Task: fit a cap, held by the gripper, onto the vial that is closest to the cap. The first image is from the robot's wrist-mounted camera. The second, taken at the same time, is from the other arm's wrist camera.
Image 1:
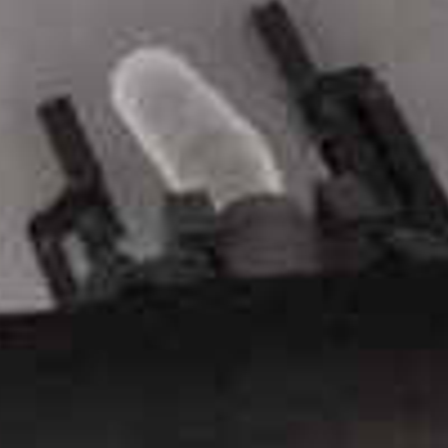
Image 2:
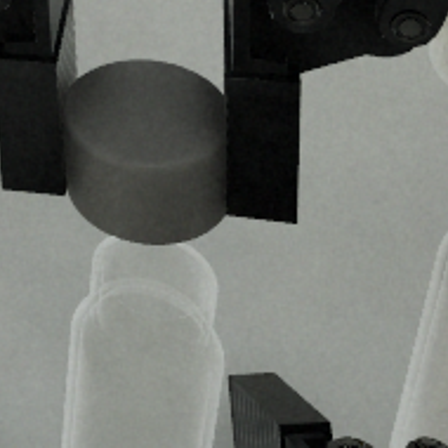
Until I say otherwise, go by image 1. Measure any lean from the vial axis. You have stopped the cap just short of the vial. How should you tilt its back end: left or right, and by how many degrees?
Right, 5°
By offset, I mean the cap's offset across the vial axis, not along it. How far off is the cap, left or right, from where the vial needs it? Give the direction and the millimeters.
2 mm left
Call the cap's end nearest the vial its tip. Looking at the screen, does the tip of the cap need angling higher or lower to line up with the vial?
Lower
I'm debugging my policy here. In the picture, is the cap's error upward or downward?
Downward
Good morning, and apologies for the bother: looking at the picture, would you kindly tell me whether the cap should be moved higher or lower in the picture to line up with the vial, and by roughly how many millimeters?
Higher, by 3 mm
